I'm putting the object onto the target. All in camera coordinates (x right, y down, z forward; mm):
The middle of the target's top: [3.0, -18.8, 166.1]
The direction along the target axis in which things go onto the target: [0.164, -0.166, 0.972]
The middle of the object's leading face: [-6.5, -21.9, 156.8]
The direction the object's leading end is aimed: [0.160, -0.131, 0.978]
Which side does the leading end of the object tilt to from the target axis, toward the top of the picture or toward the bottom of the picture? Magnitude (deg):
2° down
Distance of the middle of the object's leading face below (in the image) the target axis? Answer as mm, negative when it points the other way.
-4.6
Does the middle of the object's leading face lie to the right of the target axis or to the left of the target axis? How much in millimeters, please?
7.9 mm left
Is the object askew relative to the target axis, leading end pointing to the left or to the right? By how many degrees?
0°
